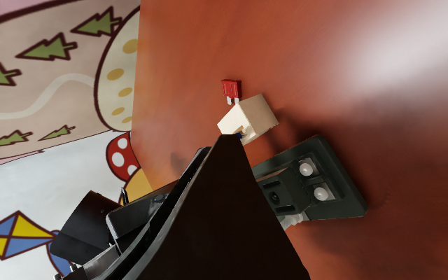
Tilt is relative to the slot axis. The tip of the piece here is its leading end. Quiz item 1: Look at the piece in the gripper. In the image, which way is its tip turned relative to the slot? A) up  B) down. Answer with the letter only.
B
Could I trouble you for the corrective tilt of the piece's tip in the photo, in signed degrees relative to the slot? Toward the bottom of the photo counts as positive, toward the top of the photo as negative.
-8°
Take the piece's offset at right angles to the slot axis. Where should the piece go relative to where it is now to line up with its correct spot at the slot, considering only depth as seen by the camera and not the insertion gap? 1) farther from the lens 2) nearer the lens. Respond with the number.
1
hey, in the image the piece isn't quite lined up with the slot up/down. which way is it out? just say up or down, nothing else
down
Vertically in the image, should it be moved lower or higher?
Higher
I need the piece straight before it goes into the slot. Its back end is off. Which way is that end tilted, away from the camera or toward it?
Toward the camera.
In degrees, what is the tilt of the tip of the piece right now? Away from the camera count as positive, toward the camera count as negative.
+6°
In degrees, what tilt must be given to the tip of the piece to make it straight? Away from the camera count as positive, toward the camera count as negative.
-6°
